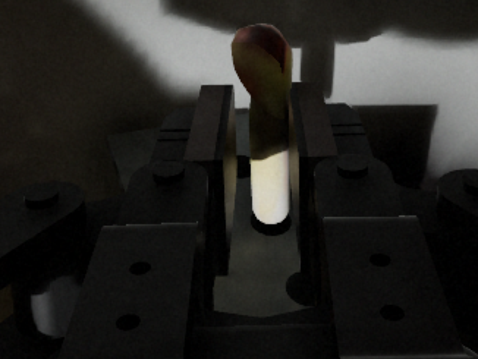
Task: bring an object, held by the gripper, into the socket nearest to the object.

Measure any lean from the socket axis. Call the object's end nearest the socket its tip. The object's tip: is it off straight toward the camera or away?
Away, by 12°.
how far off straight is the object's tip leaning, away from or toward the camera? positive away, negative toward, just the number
+12°
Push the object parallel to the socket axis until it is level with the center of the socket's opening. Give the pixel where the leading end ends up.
(270, 219)
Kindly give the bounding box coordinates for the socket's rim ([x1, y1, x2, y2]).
[250, 206, 291, 235]
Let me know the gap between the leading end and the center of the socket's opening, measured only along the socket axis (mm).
2
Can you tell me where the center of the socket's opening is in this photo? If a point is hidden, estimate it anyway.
(270, 221)
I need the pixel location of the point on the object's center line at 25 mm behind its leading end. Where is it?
(269, 138)
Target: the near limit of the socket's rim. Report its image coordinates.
(269, 235)
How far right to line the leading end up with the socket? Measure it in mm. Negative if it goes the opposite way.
0
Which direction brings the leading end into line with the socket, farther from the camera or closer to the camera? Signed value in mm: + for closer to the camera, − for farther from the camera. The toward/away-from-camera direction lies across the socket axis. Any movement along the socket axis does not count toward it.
1
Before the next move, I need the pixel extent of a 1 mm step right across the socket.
4.2
